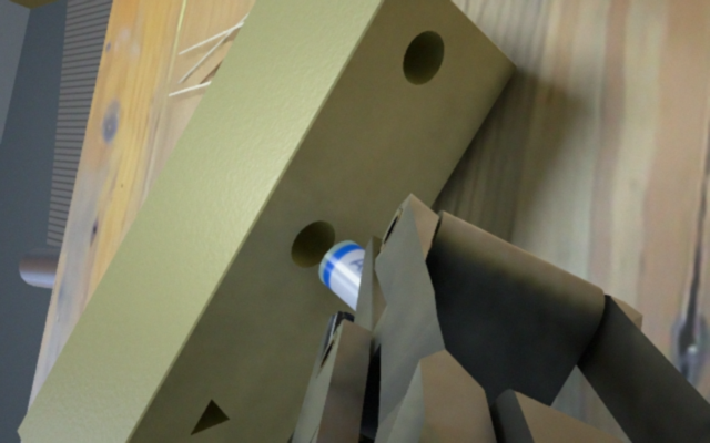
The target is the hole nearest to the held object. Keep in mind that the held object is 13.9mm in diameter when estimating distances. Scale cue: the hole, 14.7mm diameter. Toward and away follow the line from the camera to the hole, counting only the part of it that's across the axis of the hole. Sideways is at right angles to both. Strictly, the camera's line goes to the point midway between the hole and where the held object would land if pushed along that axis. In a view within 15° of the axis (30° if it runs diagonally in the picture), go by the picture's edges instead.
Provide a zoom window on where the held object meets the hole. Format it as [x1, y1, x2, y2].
[280, 190, 400, 310]
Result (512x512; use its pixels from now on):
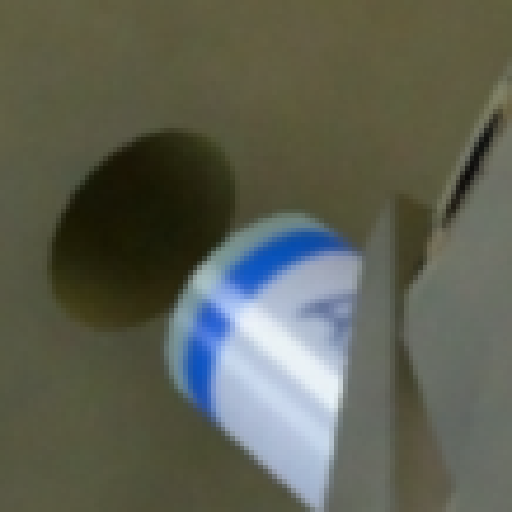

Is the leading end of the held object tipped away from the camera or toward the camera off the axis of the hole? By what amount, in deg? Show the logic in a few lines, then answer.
If it were straight, the held object would be seen about 50° from end-on
It's seen about 51° from end-on
Its tail end leans 51 - 50 = 1° away from the camera, so its leading end points toward the camera
=> 1° toward

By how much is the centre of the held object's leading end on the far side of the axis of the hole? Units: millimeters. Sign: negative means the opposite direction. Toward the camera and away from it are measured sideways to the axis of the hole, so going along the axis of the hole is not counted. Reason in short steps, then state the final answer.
Leading end at [250, 306], hole at [144, 231]
Gap along the axis ≈ 8.4 mm
Pushed straight in, it lands at [175, 244]
Its miss has a component of 32.7 px away from the camera
Scale that way ≈ 10.25 px/mm
Offset = 32.7 / 10.25 = 3.2 mm
=> +3.2

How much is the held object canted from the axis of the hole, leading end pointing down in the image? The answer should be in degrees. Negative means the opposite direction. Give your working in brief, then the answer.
Leading end at [250, 306]
10 mm back along its center line: [346, 387]
If it were straight, that would be at [345, 386]
The difference has a component of 0.4 px down in the image
At about 16.2 px/mm, that's 0.4 / 16.2 = 0.0 mm
Its tail end leans asin(0.0 / 10) = 0° that way
=> 0
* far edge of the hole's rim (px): [201, 279]
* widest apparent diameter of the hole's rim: 228 px
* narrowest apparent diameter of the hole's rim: 153 px
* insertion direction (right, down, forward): [-0.60, -0.45, 0.66]
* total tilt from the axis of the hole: 1°
